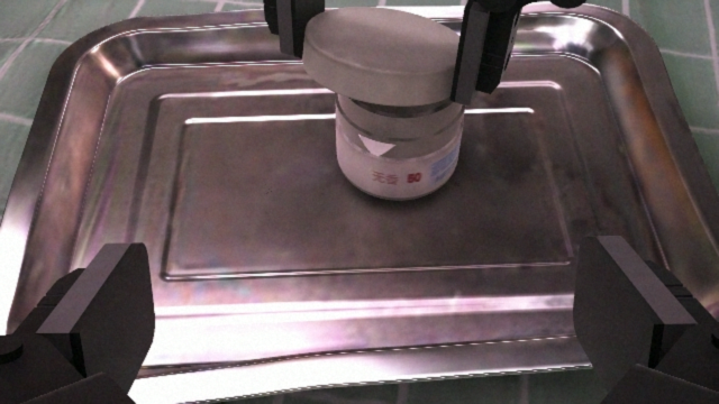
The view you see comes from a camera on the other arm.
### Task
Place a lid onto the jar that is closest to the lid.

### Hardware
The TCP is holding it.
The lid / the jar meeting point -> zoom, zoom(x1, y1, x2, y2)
zoom(240, 0, 510, 270)
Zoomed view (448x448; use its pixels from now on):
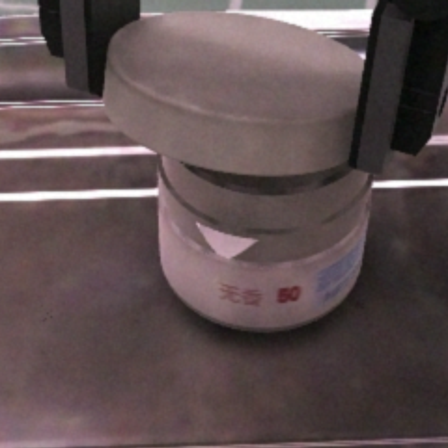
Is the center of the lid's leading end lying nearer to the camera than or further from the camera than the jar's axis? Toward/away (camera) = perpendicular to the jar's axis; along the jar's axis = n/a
nearer
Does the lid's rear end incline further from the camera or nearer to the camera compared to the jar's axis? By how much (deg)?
further, 18 degrees
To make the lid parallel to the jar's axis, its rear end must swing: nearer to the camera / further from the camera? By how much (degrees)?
nearer, 18 degrees
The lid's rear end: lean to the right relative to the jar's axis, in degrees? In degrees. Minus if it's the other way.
6
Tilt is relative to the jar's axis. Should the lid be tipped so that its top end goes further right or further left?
left
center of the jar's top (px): x=268, y=118
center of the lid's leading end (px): x=235, y=113
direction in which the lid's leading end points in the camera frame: [-0.12, 0.82, 0.57]
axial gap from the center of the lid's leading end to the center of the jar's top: 11 mm
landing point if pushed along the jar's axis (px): x=234, y=153
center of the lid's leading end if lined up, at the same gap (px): x=270, y=78
